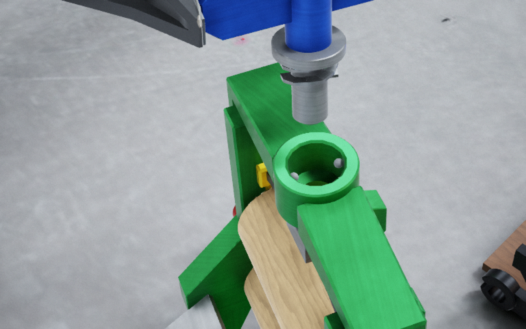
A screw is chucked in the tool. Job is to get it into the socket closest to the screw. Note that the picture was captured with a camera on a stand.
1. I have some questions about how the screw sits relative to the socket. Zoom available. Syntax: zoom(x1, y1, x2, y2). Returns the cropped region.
zoom(180, 0, 460, 280)
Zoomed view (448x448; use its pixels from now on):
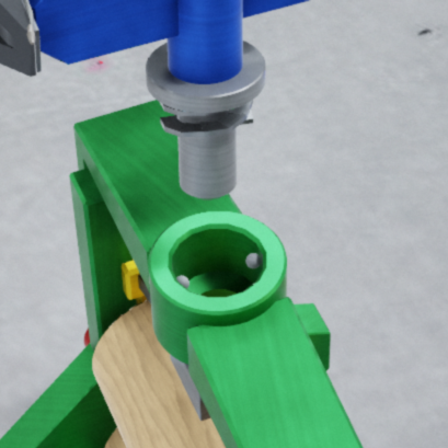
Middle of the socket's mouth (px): (217, 260)
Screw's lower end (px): (208, 187)
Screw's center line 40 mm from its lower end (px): (204, 22)
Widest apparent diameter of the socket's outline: 93 px
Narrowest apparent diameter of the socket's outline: 69 px
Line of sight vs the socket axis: 41 degrees

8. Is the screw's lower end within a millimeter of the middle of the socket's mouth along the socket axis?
No
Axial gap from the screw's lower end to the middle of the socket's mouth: 18.0 mm
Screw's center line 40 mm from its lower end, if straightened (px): (202, 45)
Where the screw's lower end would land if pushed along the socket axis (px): (210, 244)
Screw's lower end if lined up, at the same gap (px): (215, 203)

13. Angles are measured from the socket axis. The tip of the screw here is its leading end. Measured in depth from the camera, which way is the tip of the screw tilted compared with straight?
Toward the camera

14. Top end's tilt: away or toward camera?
away

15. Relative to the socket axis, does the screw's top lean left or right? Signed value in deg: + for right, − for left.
1

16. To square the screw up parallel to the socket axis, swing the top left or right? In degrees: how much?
Left, 1 degree

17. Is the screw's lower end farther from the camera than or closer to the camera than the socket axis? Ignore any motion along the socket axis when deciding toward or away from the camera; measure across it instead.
Farther

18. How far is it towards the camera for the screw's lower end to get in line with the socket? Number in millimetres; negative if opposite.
4.6
